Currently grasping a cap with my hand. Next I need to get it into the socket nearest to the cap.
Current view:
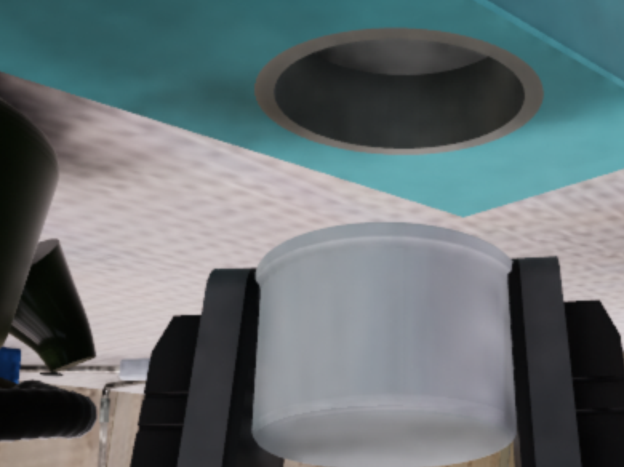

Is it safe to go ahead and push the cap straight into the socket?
No. Tilt the cap's rear end 9.9° to the far side, pivoting on its leading end. Shift the cap 2 mm right. Then slide it straight in.
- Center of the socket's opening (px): (400, 101)
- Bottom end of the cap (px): (388, 280)
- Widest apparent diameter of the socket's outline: 251 px
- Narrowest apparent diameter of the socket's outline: 109 px
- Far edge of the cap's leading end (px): (389, 326)
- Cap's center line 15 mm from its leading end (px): (387, 390)
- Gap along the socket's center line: 26 mm
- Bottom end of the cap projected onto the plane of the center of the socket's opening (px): (389, 99)
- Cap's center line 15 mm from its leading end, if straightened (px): (388, 394)
